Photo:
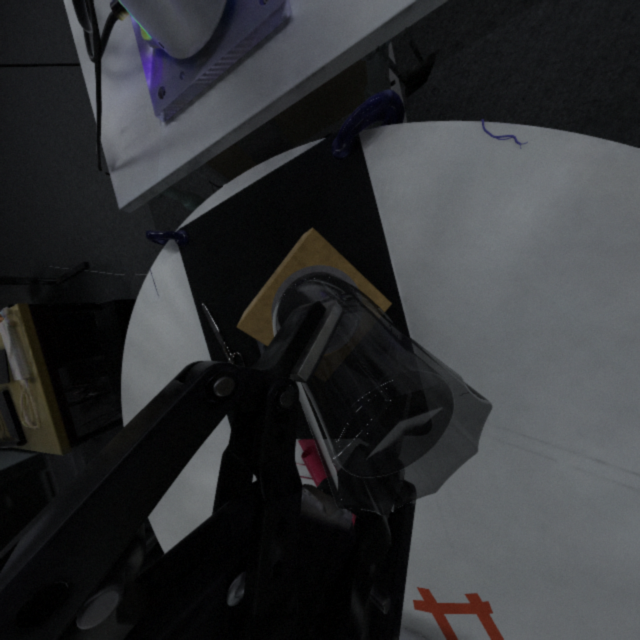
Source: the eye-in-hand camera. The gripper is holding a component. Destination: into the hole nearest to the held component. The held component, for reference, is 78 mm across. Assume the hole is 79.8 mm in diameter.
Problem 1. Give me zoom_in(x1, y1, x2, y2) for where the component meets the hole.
zoom_in(140, 180, 470, 510)
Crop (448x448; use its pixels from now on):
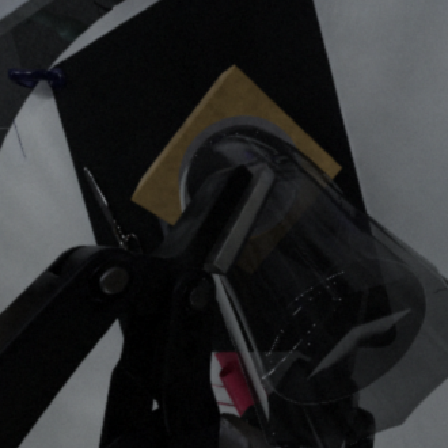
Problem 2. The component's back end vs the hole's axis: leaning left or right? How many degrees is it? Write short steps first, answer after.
Leading end at [243, 191]
50 mm back along its center line: [271, 230]
If it were straight, that would be at [266, 223]
The difference has a component of 5.1 px right
At about 2.08 px/mm, that's 5.1 / 2.08 = 2.5 mm
Its back end leans asin(2.5 / 50) = 3° that way, so its leading end points left
Answer: right, 3°
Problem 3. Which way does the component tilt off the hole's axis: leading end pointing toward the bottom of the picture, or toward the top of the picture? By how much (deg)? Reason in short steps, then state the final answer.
Leading end at [243, 191]
50 mm back along its center line: [271, 230]
If it were straight, that would be at [266, 223]
The difference has a component of 7.3 px toward the bottom of the picture
At about 1.98 px/mm, that's 7.3 / 1.98 = 3.7 mm
Its back end leans asin(3.7 / 50) = 4° that way, so its leading end points toward the top of the picture
Answer: up, 4°
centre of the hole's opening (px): [243, 181]
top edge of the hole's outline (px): [243, 124]
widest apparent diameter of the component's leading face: 124 px
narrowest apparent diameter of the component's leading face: 111 px
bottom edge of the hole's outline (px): [243, 231]
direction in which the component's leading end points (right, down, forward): [-0.27, -0.36, 0.89]
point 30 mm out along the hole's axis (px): [253, 193]
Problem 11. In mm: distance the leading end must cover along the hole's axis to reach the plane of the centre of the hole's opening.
Hard to tell from this far: roughly 13 to 33 mm. A closer look would help.
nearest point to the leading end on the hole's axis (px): [252, 192]
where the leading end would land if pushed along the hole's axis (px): [235, 180]
